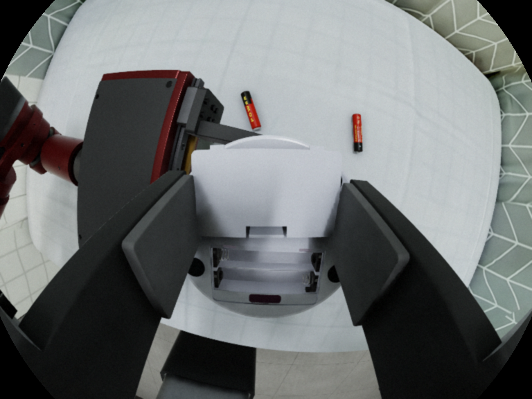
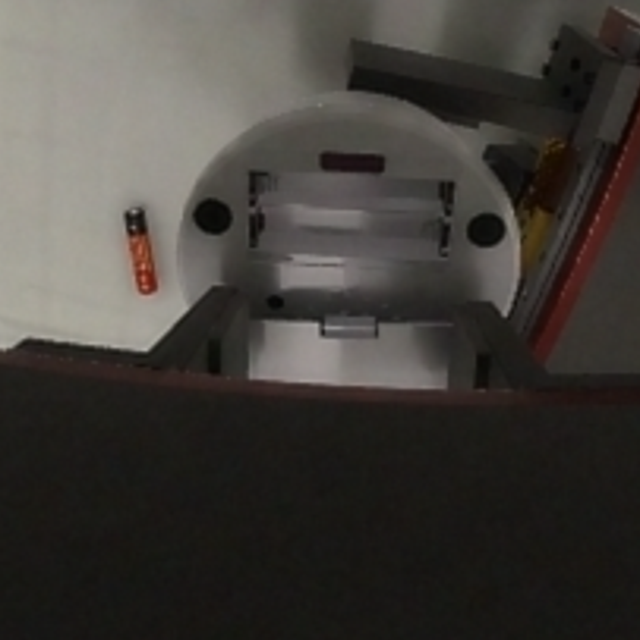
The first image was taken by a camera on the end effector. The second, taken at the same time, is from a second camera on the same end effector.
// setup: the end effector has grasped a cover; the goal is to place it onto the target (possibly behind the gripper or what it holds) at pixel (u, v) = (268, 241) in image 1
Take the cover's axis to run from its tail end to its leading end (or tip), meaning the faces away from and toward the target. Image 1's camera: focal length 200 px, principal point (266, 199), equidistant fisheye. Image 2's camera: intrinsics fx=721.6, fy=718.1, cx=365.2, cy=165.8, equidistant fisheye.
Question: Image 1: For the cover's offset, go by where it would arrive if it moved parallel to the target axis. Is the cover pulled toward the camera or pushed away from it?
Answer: pulled

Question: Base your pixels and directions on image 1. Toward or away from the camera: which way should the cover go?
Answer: Away from the camera

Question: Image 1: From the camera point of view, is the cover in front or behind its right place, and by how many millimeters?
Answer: In front, 9.4 mm

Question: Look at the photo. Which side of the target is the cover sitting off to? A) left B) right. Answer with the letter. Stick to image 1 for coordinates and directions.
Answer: A

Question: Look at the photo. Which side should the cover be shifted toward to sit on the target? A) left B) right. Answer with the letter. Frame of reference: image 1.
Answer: B

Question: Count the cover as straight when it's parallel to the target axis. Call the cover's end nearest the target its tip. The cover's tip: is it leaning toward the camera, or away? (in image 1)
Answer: toward
